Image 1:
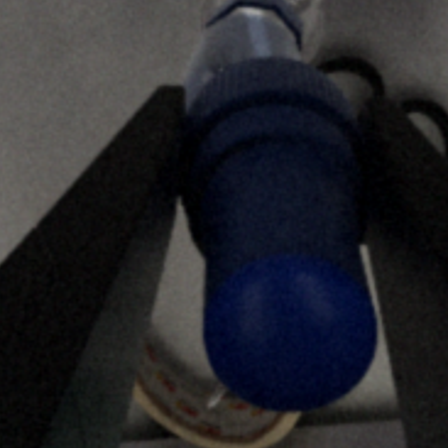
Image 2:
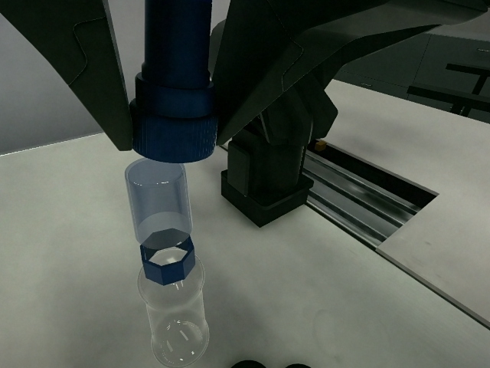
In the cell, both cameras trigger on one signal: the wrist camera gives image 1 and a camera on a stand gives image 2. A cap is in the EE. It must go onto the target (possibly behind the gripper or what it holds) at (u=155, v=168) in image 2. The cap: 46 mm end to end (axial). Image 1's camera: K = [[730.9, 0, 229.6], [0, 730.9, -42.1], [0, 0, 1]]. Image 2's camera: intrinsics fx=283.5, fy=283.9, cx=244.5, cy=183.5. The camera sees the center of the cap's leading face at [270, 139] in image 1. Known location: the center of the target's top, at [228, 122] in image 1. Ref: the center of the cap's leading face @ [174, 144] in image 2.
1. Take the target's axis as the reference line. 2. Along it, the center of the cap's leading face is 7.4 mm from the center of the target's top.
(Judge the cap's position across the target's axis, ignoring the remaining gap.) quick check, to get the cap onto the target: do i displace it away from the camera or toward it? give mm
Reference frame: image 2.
toward the camera, 2.3 mm
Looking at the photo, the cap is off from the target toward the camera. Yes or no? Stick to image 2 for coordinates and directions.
No
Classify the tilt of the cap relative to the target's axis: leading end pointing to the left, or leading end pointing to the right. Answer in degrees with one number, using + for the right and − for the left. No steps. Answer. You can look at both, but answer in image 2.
-7
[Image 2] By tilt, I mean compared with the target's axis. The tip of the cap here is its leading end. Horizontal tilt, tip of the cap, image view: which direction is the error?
Left
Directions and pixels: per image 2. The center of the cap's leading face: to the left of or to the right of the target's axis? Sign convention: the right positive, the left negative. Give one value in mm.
7.3
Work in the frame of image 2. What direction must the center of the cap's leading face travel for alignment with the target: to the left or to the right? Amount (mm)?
7.3 mm left
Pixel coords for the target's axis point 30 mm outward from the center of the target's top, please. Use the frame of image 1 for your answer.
[198, 218]
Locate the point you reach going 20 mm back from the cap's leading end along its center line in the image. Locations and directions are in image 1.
[277, 206]
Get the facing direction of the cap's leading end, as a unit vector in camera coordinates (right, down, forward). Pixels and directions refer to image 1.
[0.01, -0.20, 0.98]
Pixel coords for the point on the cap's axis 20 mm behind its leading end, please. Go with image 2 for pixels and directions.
[176, 85]
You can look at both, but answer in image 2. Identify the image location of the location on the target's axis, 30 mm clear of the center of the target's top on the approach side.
[141, 79]
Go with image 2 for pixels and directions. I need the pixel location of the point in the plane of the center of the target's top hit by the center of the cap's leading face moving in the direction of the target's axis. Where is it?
[176, 163]
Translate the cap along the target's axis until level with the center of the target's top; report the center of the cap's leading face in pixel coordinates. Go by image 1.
[273, 120]
